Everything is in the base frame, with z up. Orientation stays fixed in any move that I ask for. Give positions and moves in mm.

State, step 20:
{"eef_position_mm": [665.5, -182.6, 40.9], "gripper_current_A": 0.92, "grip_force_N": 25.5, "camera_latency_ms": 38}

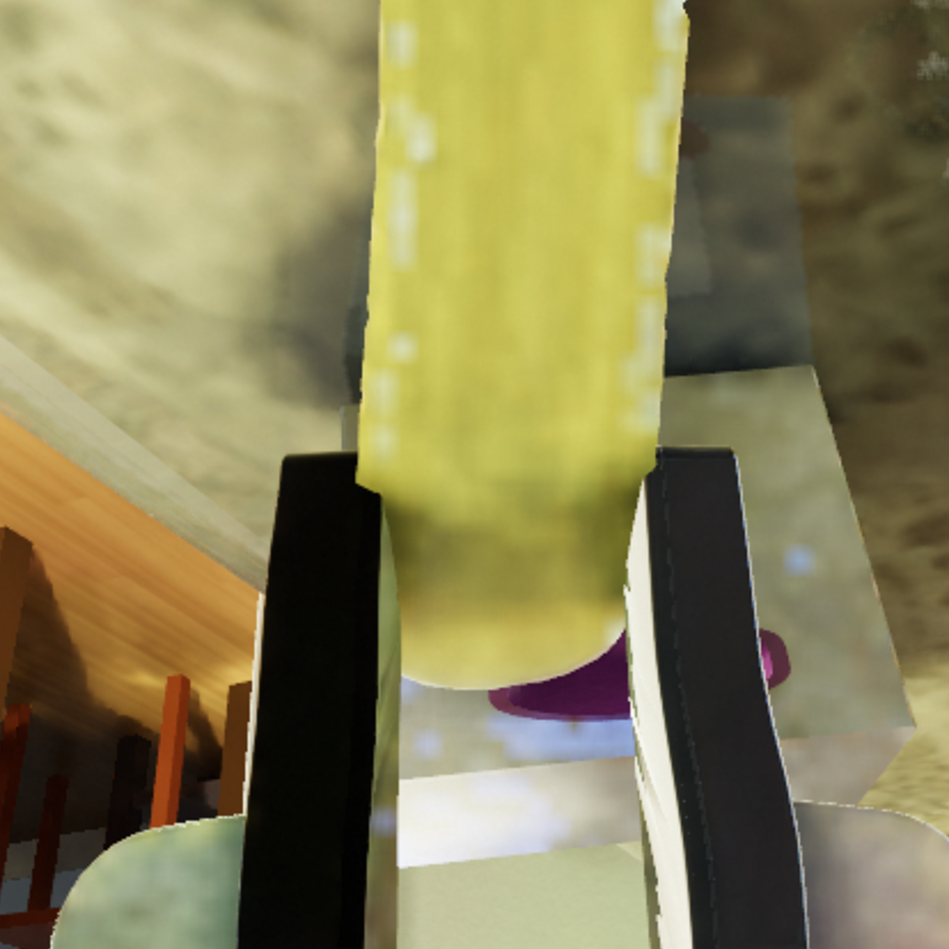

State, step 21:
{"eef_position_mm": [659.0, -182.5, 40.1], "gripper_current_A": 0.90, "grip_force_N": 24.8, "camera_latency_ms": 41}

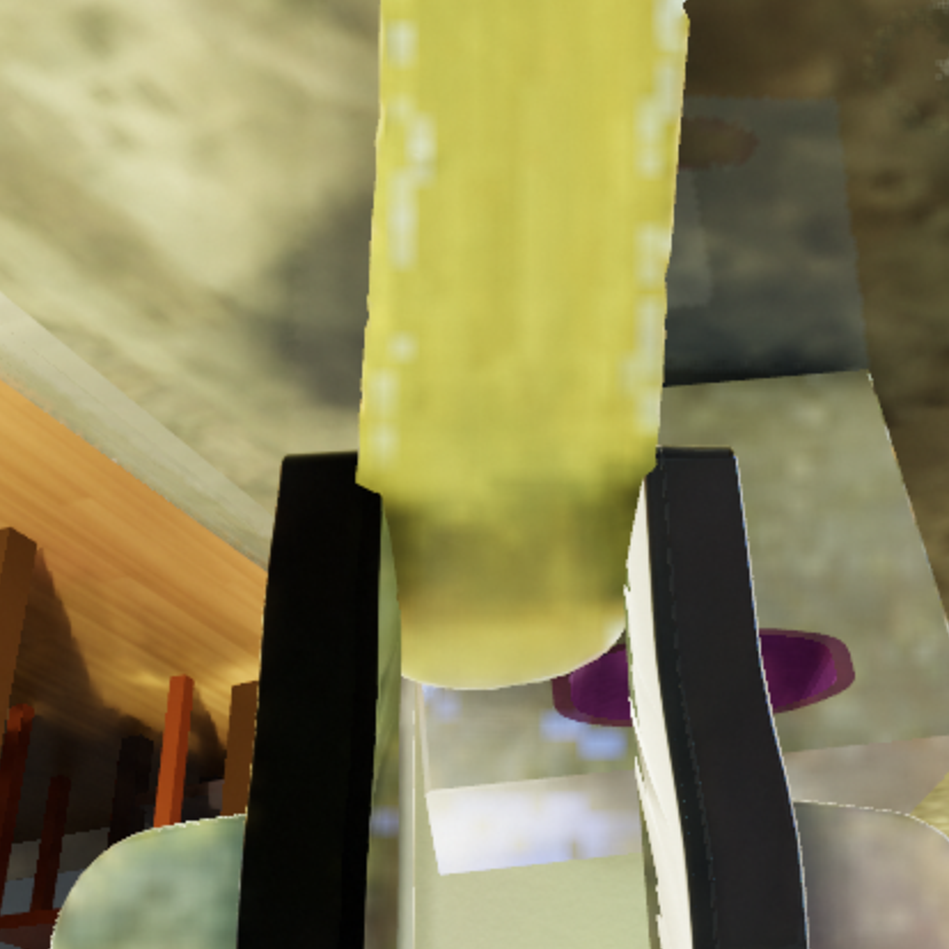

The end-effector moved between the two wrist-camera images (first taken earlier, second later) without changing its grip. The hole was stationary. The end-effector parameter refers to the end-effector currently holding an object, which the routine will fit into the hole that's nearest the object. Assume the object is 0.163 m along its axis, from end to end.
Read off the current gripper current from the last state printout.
0.90 A
